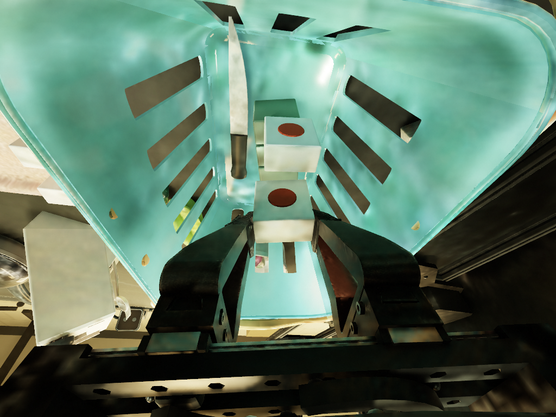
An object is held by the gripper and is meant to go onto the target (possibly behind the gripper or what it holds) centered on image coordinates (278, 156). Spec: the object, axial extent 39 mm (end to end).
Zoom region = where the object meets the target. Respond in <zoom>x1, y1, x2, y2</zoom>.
<zoom>190, 100, 350, 260</zoom>
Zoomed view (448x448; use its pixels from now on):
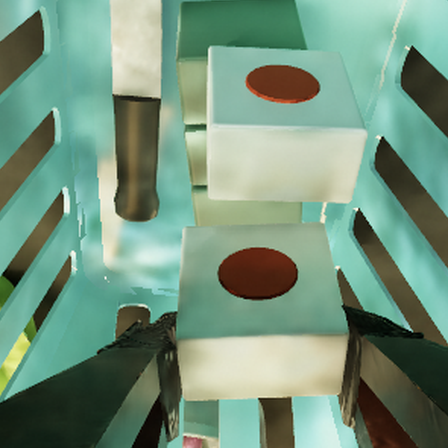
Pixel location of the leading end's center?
(253, 254)
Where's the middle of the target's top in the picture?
(246, 157)
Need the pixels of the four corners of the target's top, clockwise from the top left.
(183, 131), (307, 124), (304, 181), (189, 187)
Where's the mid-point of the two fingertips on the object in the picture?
(258, 329)
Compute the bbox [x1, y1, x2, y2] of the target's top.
[183, 124, 307, 187]
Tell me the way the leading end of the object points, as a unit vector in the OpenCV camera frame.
[-0.04, -0.68, 0.73]
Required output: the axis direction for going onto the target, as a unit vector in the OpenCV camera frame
[-0.05, -0.73, 0.68]
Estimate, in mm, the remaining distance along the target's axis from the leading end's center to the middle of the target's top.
40.8 mm
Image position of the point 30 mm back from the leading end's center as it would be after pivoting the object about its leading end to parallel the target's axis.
(261, 345)
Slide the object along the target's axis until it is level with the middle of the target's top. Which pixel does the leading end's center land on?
(246, 163)
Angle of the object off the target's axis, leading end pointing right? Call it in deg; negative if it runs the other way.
0
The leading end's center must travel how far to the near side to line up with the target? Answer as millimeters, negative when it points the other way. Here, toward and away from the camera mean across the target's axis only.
2.1
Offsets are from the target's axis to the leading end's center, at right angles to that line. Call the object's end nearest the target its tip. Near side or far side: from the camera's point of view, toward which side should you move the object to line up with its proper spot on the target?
Near side
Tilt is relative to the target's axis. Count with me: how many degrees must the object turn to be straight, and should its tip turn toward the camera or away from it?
4 degrees, toward the camera.
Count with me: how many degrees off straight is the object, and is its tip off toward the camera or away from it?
4 degrees, away from the camera.
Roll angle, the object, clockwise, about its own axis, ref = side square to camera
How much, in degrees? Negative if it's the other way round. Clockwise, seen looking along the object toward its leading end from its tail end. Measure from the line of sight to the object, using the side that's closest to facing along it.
3
